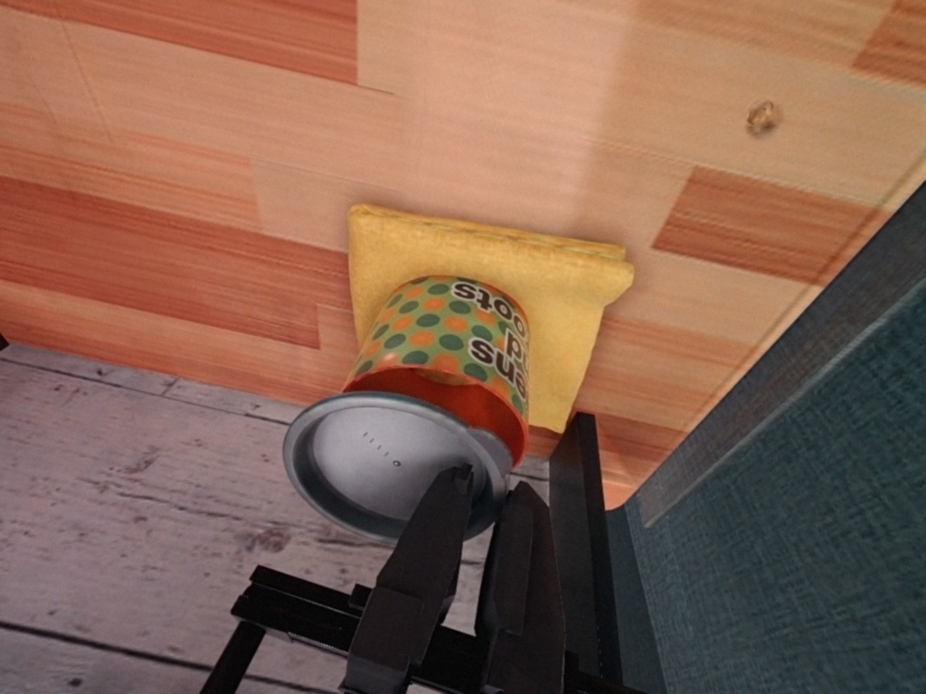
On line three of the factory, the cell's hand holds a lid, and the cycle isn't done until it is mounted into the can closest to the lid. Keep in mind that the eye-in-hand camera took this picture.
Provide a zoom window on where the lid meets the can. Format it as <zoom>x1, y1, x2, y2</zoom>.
<zoom>180, 224, 650, 694</zoom>
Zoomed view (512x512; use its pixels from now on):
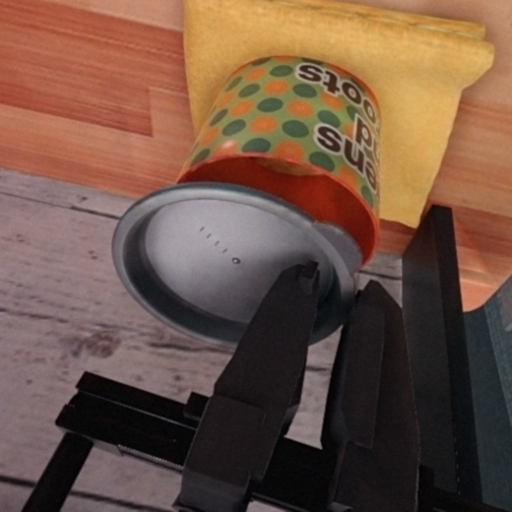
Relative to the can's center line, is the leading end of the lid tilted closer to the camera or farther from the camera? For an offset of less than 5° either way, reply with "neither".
Farther
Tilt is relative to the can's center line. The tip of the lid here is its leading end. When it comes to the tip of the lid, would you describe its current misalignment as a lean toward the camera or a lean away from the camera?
Away
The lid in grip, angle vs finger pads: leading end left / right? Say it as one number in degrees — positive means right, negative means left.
-5
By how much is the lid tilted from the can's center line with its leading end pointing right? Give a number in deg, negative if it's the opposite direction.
2
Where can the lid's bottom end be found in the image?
(237, 262)
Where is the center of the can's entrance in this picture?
(272, 230)
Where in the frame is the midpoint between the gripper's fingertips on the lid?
(334, 292)
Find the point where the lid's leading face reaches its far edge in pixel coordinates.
(223, 318)
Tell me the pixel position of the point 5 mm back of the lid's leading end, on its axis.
(232, 277)
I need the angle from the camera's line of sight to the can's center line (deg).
55
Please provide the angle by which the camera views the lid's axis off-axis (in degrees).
52
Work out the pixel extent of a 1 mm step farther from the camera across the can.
2.0
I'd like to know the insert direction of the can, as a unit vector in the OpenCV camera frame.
[0.14, -0.65, 0.74]
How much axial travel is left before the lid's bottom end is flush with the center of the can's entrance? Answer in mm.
13 mm
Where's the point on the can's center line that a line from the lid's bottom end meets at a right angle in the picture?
(263, 268)
